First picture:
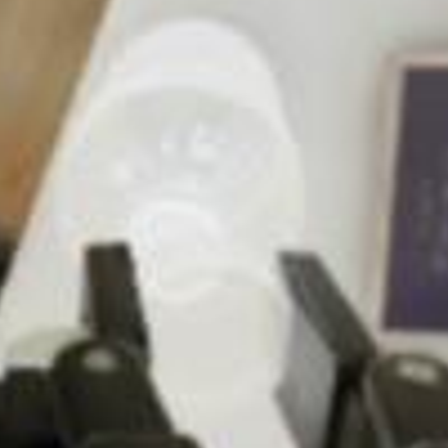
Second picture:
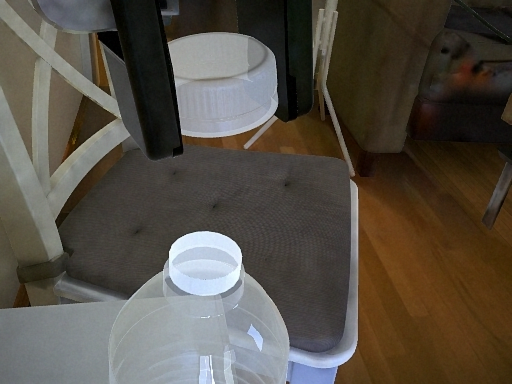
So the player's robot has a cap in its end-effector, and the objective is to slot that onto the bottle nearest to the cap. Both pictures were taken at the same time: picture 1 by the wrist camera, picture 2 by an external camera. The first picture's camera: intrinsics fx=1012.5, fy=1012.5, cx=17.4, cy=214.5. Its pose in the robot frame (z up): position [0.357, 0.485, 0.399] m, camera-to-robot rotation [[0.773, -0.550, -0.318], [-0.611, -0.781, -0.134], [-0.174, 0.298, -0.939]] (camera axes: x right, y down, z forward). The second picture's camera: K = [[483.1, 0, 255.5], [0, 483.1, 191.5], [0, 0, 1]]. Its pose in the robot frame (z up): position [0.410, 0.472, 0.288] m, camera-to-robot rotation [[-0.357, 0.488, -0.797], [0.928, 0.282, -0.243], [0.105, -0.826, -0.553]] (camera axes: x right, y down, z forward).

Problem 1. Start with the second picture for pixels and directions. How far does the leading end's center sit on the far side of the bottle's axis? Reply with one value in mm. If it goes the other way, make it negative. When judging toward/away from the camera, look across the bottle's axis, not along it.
-10.4
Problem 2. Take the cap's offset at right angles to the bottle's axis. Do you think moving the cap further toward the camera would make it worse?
Yes
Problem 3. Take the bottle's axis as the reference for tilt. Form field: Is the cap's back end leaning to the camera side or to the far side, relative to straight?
The back end leans 5° to the camera side.
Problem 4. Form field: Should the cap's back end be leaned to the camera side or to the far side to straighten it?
The back end should be leaned 5° to the far side.
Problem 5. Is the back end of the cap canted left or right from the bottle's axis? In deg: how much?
Left, 8 degrees
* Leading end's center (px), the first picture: (197,315)
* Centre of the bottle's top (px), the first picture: (174,256)
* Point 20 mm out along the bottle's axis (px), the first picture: (171,291)
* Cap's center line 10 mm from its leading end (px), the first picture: (207,340)
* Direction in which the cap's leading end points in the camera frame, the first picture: [0.01, -0.29, 0.96]
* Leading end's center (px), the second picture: (215,103)
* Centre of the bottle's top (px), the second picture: (205,253)
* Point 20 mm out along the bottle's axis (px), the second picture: (209,199)
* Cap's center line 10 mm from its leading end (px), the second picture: (211,61)
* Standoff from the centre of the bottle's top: 53.2 mm
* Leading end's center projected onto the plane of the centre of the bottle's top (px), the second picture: (204,278)
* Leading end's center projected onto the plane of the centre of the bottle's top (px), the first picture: (199,217)
